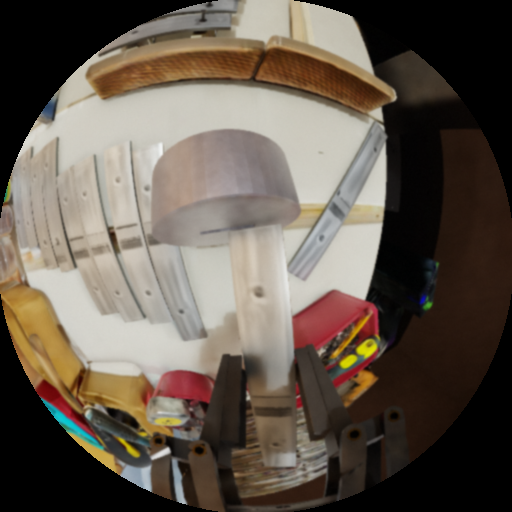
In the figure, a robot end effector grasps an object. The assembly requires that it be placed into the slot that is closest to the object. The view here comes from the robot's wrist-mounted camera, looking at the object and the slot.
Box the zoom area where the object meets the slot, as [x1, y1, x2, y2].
[80, 190, 350, 460]
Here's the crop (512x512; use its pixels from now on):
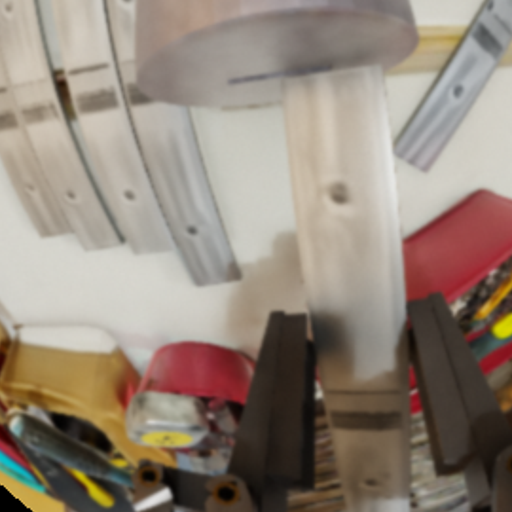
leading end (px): (330, 73)
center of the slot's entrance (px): (279, 74)
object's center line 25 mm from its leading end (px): (339, 152)
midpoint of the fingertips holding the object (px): (359, 328)
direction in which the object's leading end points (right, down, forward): [-0.11, -0.99, 0.07]
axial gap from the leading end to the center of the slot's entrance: 3 mm
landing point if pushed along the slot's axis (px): (329, 64)
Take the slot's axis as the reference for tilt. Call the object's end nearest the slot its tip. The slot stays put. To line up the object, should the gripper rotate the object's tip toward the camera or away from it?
Rotate the tip 2° away from the camera.
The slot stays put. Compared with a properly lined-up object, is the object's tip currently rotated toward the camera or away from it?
The tip is rotated 2° toward the camera.
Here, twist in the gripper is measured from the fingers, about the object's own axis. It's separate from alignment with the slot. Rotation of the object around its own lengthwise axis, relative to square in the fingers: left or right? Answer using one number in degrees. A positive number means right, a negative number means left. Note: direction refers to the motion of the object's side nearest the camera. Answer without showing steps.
-10
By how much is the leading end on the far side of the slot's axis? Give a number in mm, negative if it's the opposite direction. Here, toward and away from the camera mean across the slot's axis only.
-1
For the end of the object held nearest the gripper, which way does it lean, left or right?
left
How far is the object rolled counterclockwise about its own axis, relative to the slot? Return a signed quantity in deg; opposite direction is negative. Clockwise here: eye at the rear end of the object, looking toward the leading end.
22
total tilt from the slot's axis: 4 degrees
